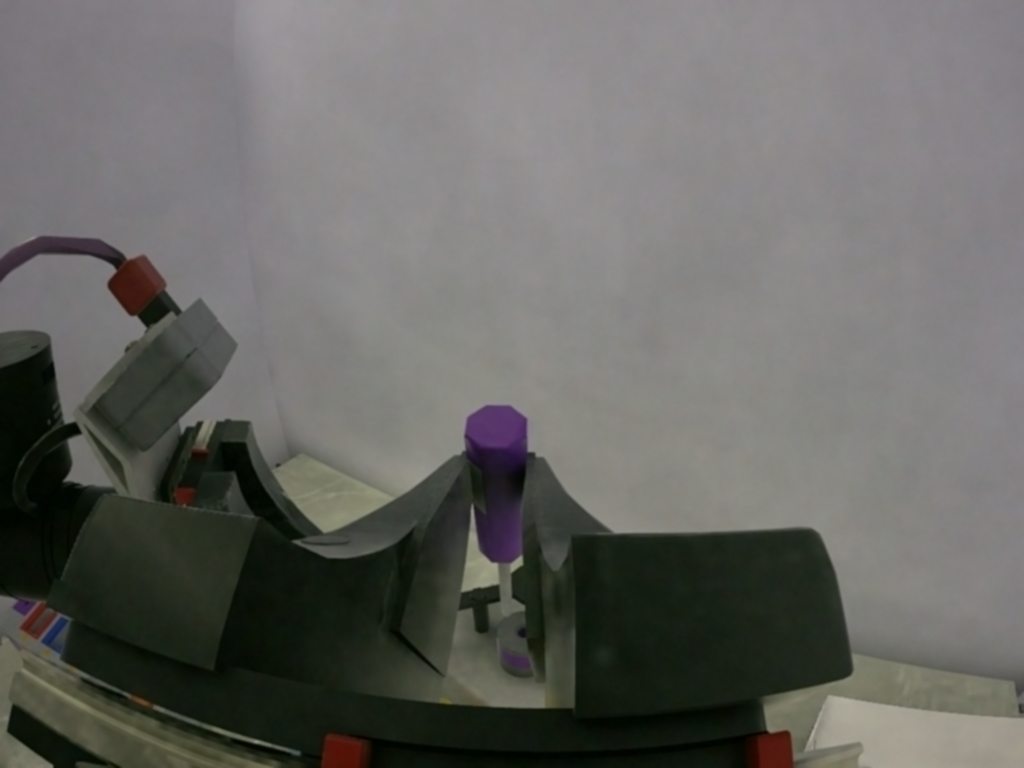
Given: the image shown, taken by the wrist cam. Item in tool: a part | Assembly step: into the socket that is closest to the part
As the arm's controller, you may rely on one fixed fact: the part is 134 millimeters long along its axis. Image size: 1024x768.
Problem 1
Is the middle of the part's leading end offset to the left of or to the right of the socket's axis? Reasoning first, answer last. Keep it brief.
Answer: Lower end at (507, 614), socket at (524, 631)
Gap along the axis ≈ 15.2 mm
Pushed straight in, it lands at (507, 632)
Its miss has a component of 16.4 px left
Scale that way ≈ 1.99 px/mm
Offset = 16.4 / 1.99 = 8.2 mm
So: Left
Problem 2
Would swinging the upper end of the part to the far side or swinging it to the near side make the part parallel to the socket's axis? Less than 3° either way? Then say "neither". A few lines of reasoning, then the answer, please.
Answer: If it were straight, the part would be seen about 40° from end-on
It's seen about 22° from end-on
Its upper end leans 40 - 22 = 18° to the near side, so its lower end points to the far side
So: Far side
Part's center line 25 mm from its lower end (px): (505, 593)
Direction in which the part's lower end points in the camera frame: [0.01, 0.75, 0.67]
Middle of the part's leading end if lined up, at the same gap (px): (524, 612)
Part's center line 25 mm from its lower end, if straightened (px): (505, 579)
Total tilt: 18°
